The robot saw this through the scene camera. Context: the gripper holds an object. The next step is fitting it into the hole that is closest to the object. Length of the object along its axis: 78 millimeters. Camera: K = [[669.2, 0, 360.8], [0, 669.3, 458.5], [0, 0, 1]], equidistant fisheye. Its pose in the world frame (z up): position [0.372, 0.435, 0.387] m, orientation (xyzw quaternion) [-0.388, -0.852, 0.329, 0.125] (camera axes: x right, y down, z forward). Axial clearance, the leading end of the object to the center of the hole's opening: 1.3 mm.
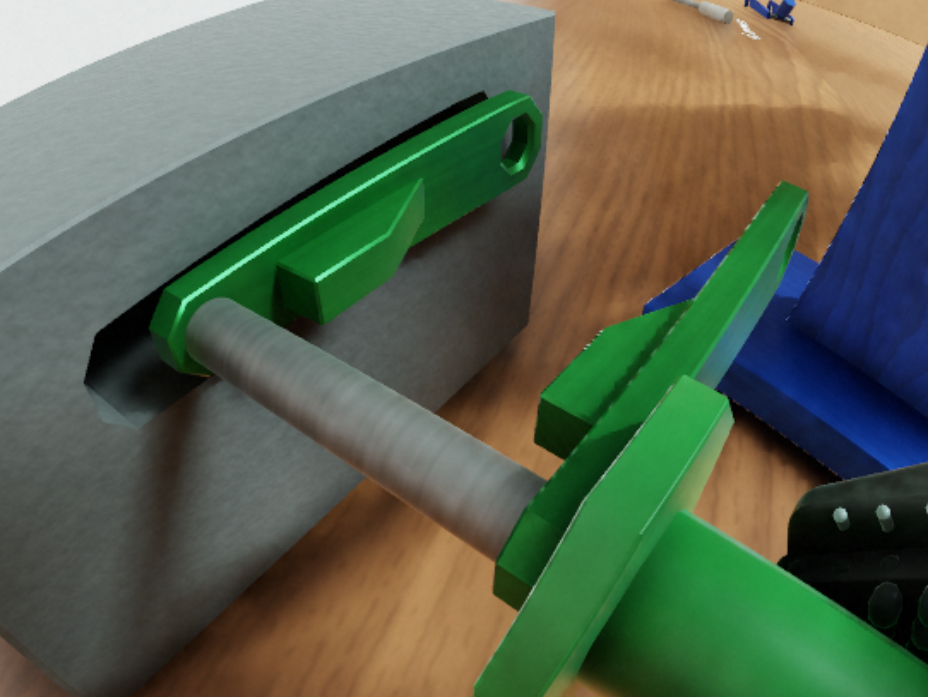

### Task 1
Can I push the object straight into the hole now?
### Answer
Not yet. Swing the object's back end 2 degrees away from the camera, pivoting on its leading end. Shift the object 5.3 mm down in the image and 3.1 mm towards the camera. Then slide it straight in.

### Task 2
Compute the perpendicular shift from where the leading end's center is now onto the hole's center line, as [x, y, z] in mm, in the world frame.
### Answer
[5.6, 0.0, -2.4]

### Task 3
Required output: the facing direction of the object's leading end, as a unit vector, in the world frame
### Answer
[-0.03, -1.00, -0.02]

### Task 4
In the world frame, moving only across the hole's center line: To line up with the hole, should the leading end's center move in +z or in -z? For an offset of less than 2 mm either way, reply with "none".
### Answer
-z

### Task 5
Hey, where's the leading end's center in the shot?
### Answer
[376, 202]

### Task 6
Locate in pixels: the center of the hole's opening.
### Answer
[338, 233]

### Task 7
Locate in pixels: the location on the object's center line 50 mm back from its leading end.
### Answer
[771, 376]

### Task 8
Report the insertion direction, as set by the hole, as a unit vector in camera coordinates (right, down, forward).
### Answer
[-0.74, -0.48, 0.46]

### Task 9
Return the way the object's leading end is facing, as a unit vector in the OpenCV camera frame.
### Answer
[-0.73, -0.48, 0.49]

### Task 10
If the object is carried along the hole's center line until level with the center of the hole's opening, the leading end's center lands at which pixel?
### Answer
[368, 199]

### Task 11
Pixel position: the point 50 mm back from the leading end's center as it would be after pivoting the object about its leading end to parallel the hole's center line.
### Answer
[770, 380]
